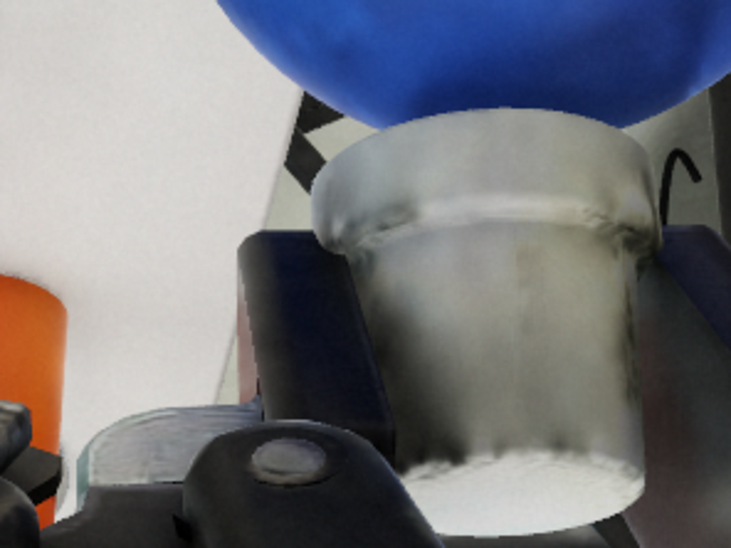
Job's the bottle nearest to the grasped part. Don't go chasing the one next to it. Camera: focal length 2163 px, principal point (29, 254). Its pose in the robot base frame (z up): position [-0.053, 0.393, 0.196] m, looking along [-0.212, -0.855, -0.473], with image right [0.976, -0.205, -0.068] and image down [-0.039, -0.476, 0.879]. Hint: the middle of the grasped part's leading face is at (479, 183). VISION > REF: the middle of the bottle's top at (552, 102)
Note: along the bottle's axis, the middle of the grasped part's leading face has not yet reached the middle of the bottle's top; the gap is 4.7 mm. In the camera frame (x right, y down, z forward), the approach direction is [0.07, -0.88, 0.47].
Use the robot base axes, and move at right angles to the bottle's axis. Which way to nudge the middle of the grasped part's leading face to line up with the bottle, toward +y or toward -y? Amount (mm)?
+y, 3.4 mm
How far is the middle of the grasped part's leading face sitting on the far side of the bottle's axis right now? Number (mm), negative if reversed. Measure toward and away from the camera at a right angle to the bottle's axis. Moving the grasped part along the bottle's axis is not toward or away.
3.3
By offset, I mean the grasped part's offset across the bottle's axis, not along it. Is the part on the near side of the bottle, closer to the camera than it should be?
No
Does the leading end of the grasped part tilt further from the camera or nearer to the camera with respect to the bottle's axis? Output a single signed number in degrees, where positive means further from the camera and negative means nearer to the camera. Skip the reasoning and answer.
-5
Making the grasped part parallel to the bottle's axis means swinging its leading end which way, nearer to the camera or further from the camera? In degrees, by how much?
Further, 5 degrees
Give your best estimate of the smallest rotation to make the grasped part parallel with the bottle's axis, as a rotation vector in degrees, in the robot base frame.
[-5, -2, 0]
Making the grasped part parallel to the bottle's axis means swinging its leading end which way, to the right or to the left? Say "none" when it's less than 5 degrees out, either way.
none
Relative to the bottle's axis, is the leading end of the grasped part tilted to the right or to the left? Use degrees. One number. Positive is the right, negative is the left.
-2
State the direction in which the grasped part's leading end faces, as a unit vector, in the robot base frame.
[-0.04, 0.09, -1.00]
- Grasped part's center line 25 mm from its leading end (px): (505, 502)
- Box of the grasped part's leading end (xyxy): [309, 105, 652, 251]
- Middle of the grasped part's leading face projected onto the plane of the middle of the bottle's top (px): (477, 130)
